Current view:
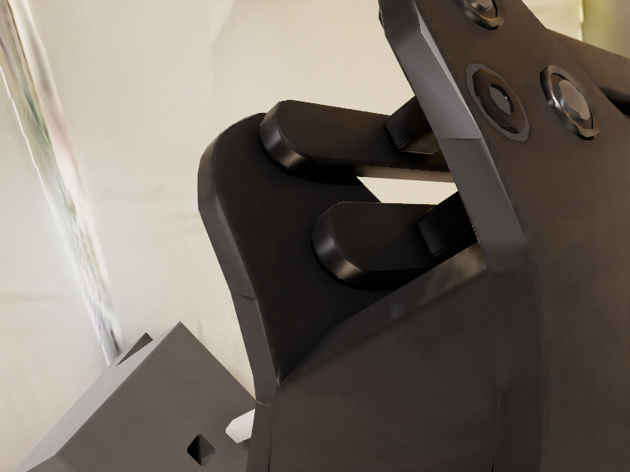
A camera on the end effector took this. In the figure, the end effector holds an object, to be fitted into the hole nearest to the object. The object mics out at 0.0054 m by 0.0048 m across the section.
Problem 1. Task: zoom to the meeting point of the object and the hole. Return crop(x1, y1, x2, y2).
crop(160, 372, 260, 472)
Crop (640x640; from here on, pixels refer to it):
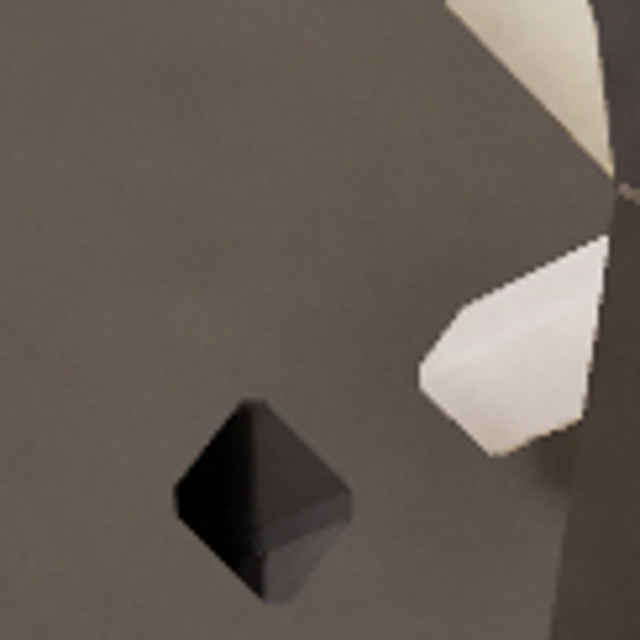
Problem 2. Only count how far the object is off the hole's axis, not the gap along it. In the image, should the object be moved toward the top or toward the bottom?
Bottom
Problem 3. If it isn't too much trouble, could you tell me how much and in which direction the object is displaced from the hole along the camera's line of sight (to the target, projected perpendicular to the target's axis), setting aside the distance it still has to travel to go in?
2 mm away from the camera
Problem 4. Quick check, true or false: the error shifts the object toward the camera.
False
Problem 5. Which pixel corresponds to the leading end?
(484, 380)
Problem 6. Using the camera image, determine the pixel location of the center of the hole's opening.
(265, 501)
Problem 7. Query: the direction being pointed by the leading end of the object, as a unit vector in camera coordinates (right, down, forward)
[-0.56, 0.43, 0.71]
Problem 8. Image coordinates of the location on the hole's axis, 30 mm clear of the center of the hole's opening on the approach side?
(613, 350)
